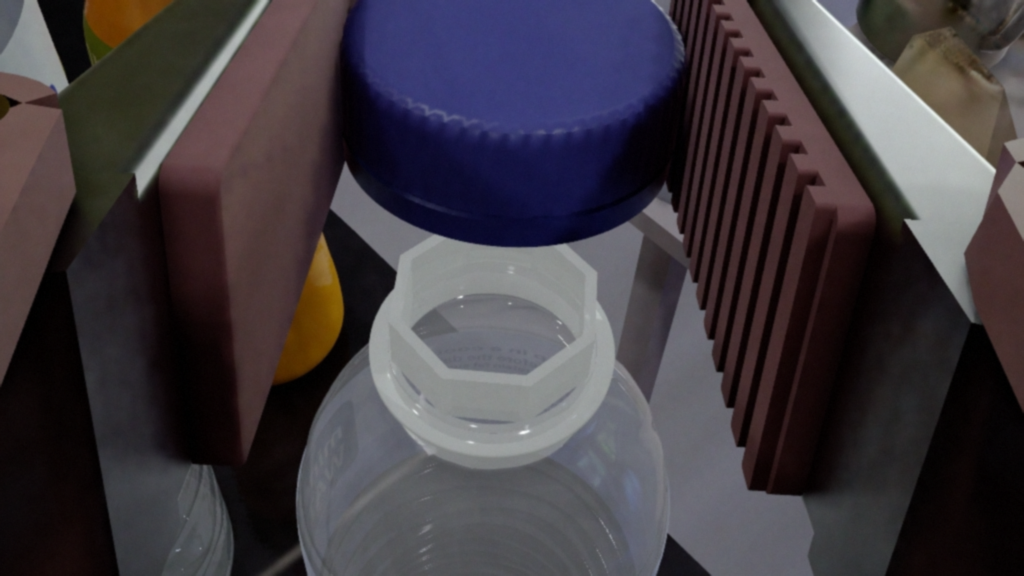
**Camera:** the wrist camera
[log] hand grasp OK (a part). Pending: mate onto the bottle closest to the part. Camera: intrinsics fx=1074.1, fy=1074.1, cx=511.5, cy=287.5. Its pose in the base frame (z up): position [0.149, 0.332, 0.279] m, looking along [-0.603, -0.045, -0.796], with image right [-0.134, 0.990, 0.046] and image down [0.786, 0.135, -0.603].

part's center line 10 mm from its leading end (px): [514, 47]
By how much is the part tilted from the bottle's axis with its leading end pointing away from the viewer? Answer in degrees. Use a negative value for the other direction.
-9
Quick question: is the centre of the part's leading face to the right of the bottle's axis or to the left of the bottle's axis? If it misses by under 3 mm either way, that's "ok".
ok
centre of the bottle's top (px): [495, 296]
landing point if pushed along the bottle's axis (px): [496, 319]
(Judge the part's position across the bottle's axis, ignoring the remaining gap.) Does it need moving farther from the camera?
Yes.
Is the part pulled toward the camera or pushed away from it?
pulled
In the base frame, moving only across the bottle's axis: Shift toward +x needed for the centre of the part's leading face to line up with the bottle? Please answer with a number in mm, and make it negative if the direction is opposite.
-3
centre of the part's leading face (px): [507, 139]
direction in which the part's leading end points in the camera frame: [-0.06, 0.72, 0.69]
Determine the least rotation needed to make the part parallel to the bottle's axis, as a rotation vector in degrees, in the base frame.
[0, 9, 0]
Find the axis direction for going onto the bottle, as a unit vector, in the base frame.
[0.00, 0.00, -1.00]
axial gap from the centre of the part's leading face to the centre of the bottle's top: 30 mm
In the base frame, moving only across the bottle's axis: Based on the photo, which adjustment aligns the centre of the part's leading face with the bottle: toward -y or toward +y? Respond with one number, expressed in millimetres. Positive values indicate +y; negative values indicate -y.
-1
